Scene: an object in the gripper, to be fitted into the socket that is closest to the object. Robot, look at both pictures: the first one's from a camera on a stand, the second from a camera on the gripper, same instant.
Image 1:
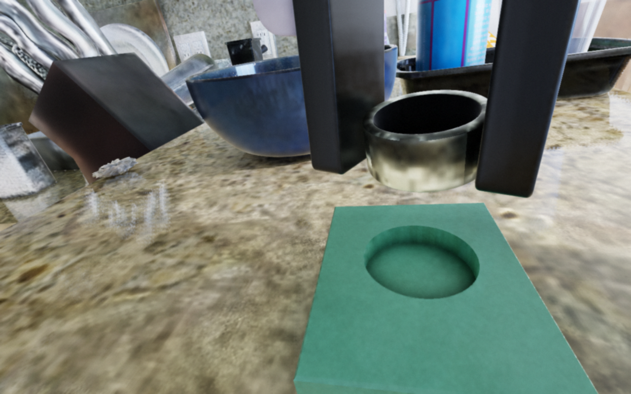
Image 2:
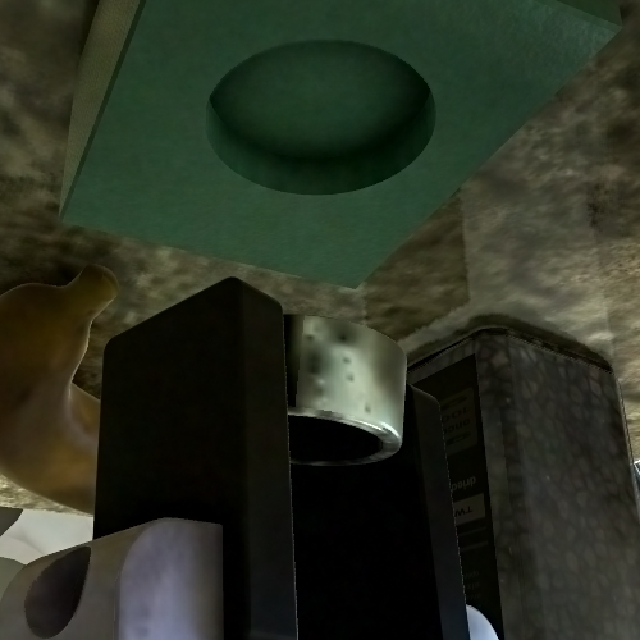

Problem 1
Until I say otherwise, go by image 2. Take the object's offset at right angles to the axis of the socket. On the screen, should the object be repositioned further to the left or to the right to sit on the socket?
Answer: It should be repositioned further to the right.
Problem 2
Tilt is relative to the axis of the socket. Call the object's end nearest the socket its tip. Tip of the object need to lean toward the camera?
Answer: No
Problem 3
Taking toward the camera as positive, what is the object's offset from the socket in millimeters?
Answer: -4.5 mm
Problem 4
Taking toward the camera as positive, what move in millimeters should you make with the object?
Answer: 4.5 mm
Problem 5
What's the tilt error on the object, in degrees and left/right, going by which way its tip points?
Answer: 6.2° right
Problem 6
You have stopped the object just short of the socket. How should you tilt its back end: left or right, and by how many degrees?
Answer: Right, 6.2°
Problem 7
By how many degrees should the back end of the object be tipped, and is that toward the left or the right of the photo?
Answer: 6.2°, toward the right.
